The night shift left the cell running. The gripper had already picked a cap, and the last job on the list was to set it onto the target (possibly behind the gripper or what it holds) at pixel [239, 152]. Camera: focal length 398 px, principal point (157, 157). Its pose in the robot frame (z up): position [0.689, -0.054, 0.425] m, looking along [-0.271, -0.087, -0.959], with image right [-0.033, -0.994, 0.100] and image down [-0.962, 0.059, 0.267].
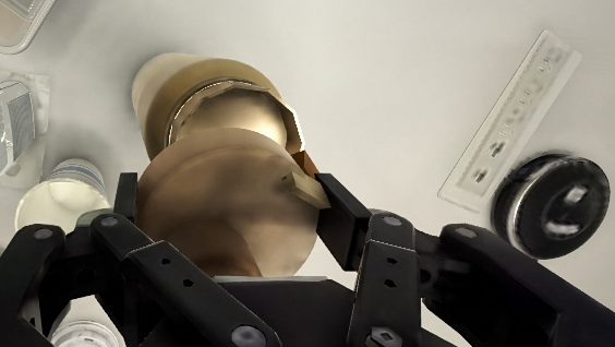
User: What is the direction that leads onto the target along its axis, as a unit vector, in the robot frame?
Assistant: [0.00, 0.00, -1.00]
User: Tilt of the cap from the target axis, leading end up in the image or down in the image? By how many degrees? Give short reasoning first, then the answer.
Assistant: Leading end at (217, 208)
30 mm back along its center line: (236, 249)
If it were straight, that would be at (237, 240)
The difference has a component of 9.4 px down in the image
At about 2.46 px/mm, that's 9.4 / 2.46 = 3.8 mm
Its back end leans asin(3.8 / 30) = 7° that way, so its leading end points up in the image
Answer: up, 7°
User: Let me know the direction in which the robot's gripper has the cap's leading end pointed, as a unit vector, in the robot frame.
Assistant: [0.13, -0.01, -0.99]
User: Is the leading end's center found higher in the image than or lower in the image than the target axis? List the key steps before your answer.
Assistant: Leading end at (217, 208), target at (239, 152)
Gap along the axis ≈ 26.9 mm
Pushed straight on, it lands at (204, 187)
Its miss has a component of 33.7 px down in the image
Scale that way ≈ 1.91 px/mm
Offset = 33.7 / 1.91 = 17.6 mm
Answer: lower
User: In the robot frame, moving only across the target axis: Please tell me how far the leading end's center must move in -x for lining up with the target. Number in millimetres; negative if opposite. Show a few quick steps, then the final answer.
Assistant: Move right ≈ 16.8 mm, along [-0.03, -1.00, 0.00]
Move down in the image ≈ -17.6 mm, along [-1.00, 0.03, 0.00]
x: 16.8 × -0.03 + -17.6 × -1.0 = 17.1 mm
Answer: -17.1
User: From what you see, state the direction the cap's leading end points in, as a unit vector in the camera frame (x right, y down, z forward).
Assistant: [-0.09, -0.39, 0.92]
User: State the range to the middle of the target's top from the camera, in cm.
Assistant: 20.2 cm
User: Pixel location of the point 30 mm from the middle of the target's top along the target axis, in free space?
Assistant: (260, 170)
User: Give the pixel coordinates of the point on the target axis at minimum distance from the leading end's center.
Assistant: (257, 168)
